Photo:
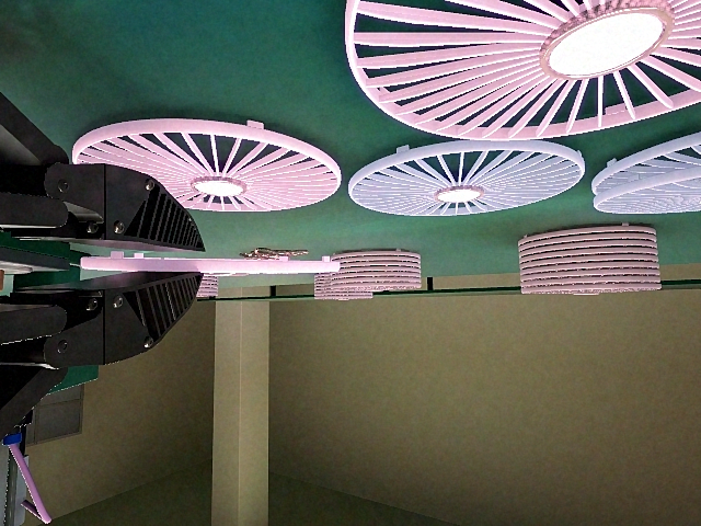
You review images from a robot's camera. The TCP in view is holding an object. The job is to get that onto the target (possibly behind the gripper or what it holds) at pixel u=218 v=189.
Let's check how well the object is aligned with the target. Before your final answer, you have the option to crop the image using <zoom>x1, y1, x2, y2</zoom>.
<zoom>80, 30, 430, 380</zoom>
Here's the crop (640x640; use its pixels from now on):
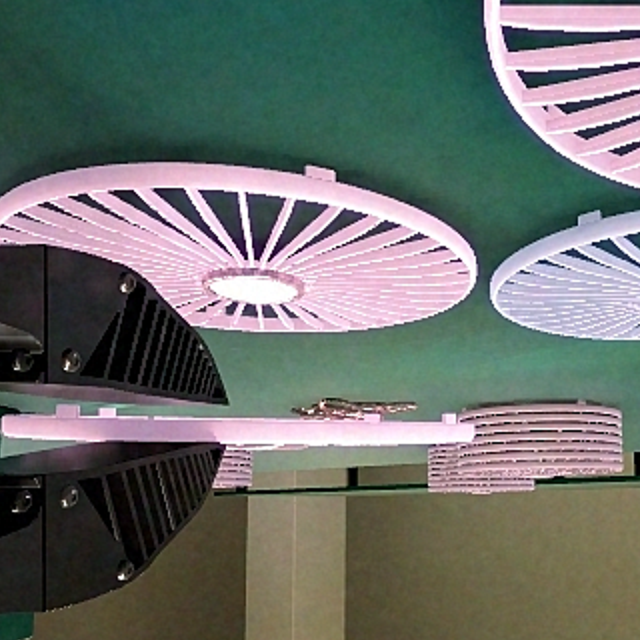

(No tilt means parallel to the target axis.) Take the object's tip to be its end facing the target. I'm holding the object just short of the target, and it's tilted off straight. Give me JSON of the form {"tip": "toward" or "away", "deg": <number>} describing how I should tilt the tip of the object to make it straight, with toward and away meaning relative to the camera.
{"tip": "away", "deg": 7}

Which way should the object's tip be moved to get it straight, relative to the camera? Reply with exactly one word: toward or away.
away

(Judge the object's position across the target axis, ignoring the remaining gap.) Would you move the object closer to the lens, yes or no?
Yes

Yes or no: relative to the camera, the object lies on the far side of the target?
Yes

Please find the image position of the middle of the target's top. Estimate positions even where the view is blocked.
(253, 292)

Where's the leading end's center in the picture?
(259, 410)

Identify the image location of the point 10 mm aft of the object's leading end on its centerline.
(259, 440)

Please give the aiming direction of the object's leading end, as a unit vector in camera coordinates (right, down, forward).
[0.02, -1.00, -0.01]

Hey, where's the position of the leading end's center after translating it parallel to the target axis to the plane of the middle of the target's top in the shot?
(261, 302)
